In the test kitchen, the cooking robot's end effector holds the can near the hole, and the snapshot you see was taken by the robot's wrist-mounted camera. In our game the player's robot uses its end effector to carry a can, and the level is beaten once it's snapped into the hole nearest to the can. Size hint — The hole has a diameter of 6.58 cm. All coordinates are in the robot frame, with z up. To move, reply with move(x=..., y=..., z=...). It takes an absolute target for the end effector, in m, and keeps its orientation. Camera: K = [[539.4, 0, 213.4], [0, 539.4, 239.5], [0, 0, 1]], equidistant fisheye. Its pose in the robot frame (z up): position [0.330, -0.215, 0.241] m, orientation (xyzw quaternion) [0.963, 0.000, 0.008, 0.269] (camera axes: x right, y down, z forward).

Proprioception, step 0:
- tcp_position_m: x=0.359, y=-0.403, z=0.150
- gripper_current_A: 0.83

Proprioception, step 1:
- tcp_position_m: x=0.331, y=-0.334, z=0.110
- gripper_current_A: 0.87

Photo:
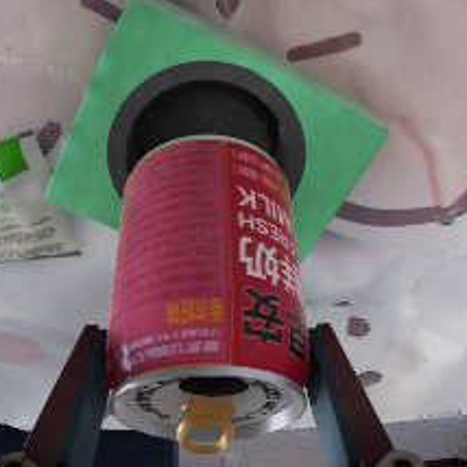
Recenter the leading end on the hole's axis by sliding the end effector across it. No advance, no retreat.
move(x=0.331, y=-0.324, z=0.110)
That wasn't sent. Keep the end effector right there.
move(x=0.331, y=-0.334, z=0.110)
